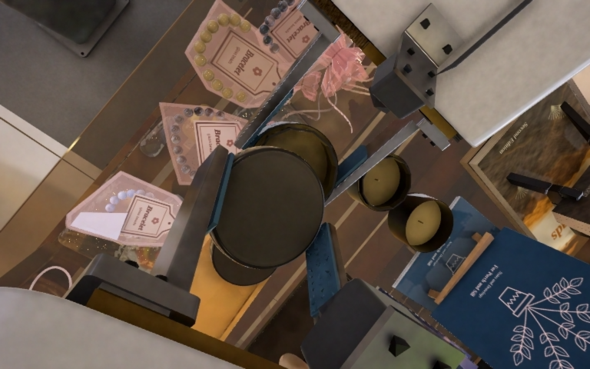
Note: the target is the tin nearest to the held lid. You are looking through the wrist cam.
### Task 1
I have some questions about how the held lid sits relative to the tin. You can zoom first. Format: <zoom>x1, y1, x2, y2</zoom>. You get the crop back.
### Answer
<zoom>110, 79, 400, 369</zoom>
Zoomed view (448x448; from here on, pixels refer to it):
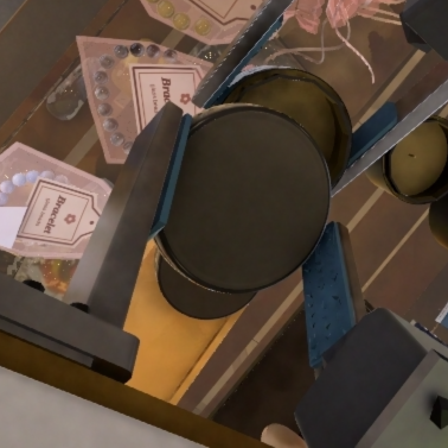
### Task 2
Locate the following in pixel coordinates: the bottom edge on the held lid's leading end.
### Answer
[245, 286]
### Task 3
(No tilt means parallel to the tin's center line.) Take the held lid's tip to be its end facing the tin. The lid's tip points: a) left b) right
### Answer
a
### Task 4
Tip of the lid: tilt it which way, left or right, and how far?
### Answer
12° to the right
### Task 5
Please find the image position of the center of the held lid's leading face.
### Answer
[240, 196]
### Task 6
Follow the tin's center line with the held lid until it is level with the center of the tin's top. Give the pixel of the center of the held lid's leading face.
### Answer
[228, 178]
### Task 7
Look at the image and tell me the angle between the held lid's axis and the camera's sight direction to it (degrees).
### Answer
23
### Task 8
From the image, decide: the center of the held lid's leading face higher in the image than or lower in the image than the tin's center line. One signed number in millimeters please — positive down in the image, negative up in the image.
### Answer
13.1
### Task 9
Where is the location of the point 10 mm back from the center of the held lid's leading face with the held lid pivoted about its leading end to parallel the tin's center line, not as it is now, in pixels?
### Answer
[244, 204]
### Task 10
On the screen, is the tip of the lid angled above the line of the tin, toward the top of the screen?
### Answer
No
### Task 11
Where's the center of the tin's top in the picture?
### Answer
[287, 144]
